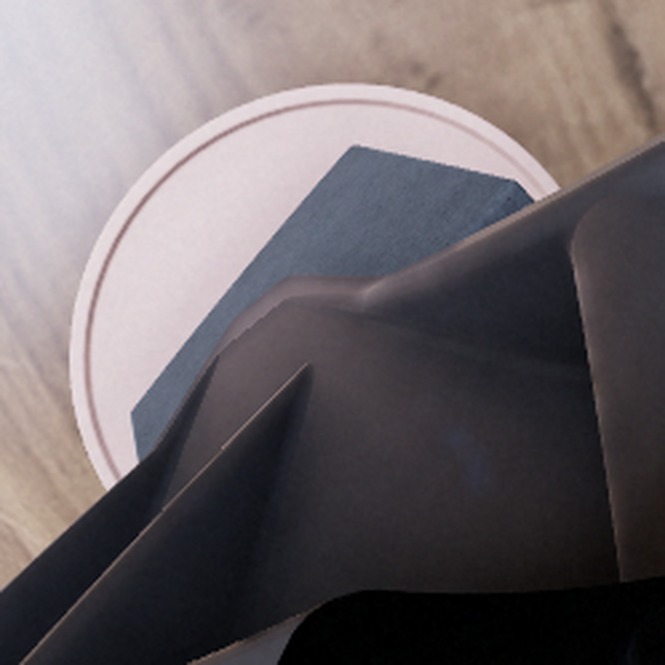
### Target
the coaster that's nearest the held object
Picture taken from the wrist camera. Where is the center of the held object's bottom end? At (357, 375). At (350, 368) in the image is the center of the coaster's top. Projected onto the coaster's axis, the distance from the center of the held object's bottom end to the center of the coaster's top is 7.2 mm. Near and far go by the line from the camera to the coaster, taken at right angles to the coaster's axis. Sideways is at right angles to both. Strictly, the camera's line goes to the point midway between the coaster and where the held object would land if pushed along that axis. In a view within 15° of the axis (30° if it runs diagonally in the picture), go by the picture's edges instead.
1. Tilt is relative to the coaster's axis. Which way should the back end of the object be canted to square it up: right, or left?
It should be canted left.
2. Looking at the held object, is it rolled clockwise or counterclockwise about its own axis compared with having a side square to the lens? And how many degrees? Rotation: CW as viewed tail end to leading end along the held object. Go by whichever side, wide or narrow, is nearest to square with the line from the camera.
counterclockwise, 7°
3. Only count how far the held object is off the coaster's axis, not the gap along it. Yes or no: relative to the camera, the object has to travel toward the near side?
No
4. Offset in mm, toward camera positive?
0.8 mm
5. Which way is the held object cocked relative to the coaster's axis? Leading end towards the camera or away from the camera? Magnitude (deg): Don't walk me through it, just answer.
towards, 6°
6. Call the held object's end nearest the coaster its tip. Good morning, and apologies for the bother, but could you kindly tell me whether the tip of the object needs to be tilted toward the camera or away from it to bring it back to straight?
Away
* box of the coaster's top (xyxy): [87, 100, 591, 594]
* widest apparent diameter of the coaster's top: 513 px
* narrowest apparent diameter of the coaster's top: 485 px
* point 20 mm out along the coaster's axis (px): (372, 406)
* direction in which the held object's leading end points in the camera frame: [-0.38, -0.32, 0.87]
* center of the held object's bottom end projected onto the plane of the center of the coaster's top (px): (350, 362)
